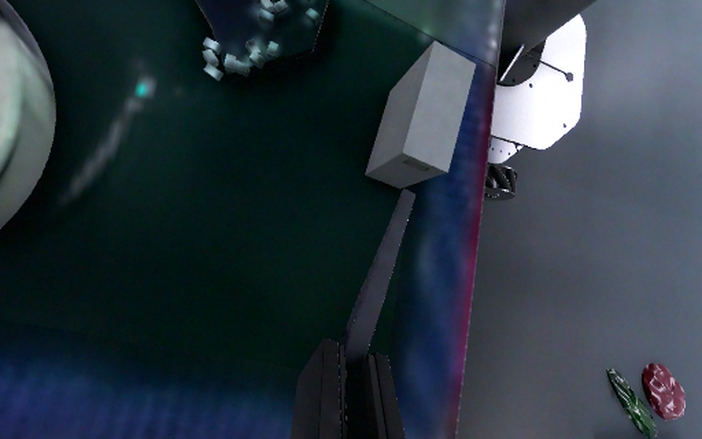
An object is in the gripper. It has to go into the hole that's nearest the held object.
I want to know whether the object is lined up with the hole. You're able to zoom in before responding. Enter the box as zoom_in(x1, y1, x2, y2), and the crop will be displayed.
zoom_in(350, 140, 490, 280)
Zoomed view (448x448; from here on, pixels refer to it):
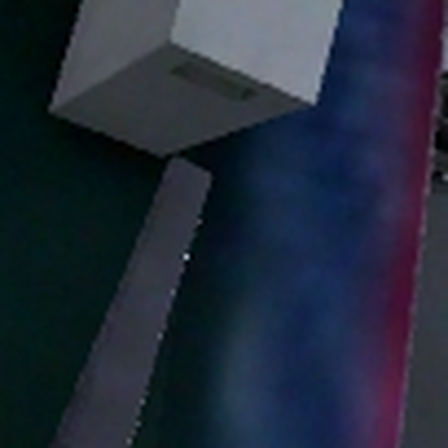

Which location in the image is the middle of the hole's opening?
(213, 82)

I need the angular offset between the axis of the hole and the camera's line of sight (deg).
68°

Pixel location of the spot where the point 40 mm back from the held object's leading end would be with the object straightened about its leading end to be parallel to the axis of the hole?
(117, 437)

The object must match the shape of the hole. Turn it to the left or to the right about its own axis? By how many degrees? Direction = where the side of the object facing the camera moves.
Can't tell exactly from this view: probably between 36° left and 5° left. A closer look or another angle would help.

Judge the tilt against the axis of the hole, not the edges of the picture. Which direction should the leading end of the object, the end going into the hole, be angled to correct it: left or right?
left

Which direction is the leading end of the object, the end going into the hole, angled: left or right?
right

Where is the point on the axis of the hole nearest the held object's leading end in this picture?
(192, 159)

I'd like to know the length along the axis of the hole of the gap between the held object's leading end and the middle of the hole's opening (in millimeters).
12 mm

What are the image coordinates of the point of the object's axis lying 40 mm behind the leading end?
(95, 429)

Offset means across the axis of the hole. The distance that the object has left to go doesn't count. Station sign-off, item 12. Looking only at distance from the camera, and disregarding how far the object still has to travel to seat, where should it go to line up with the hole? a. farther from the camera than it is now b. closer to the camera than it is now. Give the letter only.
b

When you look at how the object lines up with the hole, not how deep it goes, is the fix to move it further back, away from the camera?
No

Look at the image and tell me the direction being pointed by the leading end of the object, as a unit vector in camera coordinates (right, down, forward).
[0.36, -0.93, 0.11]

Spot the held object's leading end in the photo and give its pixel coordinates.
(192, 166)
